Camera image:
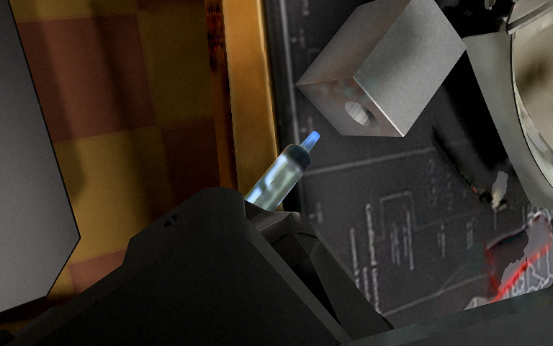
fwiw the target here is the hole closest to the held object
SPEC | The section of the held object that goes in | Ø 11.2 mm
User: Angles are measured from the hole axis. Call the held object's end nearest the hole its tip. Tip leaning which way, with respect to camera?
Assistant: Away from the camera.
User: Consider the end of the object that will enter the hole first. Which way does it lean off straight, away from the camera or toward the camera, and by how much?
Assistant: Away from the camera, 13°
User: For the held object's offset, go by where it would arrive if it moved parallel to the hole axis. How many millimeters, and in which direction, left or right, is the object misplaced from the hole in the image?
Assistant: 9.4 mm, left
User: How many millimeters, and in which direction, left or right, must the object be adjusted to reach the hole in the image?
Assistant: 9.4 mm, right
